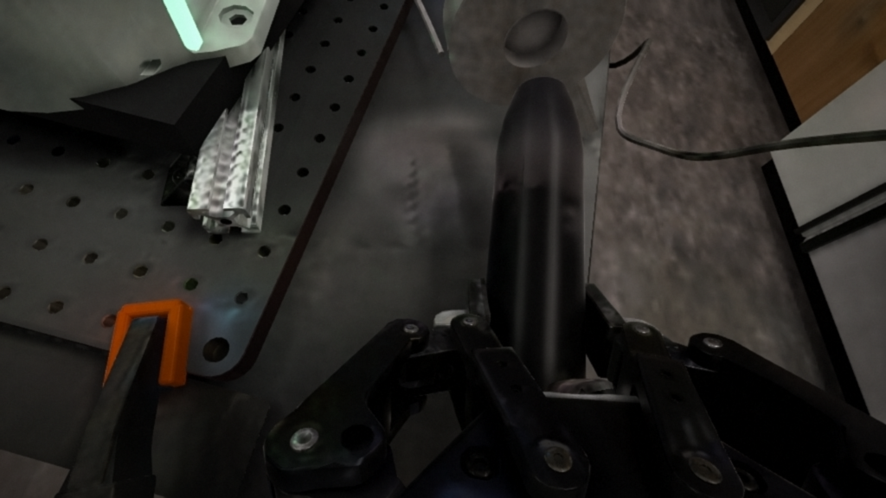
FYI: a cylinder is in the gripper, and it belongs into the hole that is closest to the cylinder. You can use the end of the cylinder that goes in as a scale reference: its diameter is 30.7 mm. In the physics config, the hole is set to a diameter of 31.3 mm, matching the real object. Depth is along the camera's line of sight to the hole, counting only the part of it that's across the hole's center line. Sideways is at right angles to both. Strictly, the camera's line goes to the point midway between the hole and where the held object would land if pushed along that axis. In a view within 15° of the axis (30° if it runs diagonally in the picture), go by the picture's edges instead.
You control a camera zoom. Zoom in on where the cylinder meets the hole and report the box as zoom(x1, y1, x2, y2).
zoom(410, 0, 770, 360)
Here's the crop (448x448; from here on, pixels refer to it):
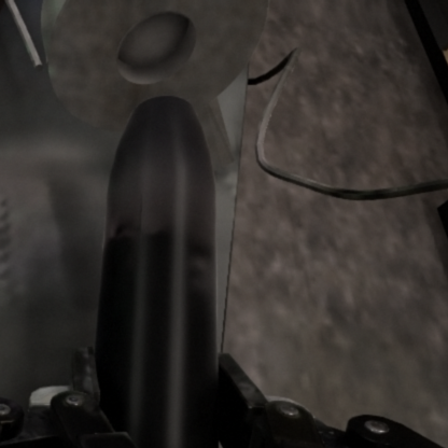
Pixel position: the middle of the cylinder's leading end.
[162, 116]
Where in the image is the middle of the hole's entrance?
[155, 50]
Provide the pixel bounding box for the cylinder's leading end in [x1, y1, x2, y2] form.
[130, 92, 196, 136]
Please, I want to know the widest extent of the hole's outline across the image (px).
88 px
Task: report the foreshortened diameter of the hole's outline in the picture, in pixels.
63 px
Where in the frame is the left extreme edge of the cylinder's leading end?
[131, 122]
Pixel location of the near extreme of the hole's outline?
[145, 16]
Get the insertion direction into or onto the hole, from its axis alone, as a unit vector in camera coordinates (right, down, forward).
[-0.12, -0.90, 0.42]
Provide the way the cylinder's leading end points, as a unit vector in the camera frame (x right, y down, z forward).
[0.11, -0.94, 0.31]
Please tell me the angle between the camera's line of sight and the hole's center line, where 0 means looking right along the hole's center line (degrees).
41.1°
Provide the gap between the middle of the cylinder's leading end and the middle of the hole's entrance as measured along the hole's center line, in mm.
24 mm
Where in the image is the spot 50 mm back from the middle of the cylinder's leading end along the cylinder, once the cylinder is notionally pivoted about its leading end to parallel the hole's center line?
[195, 221]
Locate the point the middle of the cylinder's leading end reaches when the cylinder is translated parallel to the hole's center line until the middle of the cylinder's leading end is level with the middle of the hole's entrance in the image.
[149, 72]
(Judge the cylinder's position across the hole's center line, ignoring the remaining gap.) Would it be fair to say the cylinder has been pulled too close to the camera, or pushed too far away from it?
pushed
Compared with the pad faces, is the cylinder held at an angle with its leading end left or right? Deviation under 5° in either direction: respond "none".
none
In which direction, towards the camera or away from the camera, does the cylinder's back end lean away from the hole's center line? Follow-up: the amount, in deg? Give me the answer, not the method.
away, 0.5°
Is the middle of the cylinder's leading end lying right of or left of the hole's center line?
left
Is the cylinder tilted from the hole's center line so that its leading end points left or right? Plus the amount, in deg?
right, 14.8°
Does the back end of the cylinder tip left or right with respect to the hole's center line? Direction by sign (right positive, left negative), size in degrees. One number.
-14.8
